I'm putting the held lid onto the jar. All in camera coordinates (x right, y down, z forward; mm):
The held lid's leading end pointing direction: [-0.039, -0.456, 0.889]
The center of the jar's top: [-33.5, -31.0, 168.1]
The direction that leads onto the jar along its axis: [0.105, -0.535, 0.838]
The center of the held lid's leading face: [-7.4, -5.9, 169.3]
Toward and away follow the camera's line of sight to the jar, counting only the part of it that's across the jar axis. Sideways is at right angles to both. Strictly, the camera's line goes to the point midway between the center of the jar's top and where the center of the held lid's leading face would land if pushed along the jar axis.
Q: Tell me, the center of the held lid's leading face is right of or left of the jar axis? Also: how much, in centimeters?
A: Right, 3.4 cm
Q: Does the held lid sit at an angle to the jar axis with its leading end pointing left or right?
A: Left
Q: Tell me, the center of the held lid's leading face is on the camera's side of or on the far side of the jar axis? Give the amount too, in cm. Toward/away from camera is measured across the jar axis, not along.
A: Far side, 0.8 cm
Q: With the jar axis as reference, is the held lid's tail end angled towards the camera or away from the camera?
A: Towards
